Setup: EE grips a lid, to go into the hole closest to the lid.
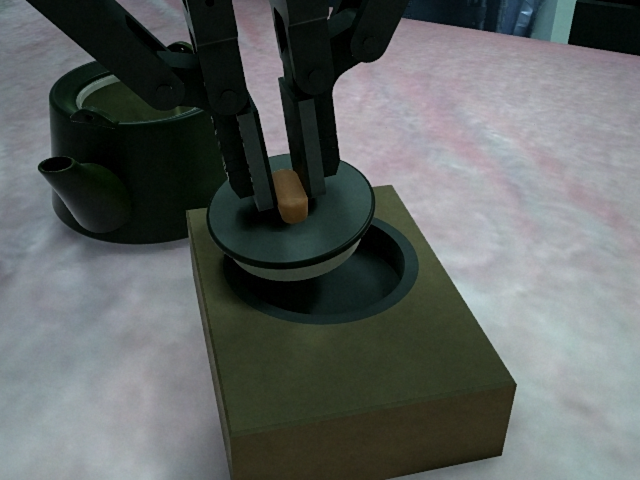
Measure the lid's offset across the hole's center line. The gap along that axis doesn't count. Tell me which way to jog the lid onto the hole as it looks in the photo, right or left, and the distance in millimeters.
Right, 9.3 millimeters
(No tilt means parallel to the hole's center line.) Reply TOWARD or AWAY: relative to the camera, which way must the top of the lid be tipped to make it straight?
AWAY
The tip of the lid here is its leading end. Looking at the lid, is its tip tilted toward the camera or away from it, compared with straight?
away
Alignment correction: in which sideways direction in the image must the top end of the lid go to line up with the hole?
Right
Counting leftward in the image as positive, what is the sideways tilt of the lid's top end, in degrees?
6°
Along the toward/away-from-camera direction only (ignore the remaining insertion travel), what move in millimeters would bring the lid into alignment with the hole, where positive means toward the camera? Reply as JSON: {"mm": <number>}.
{"mm": 7.4}
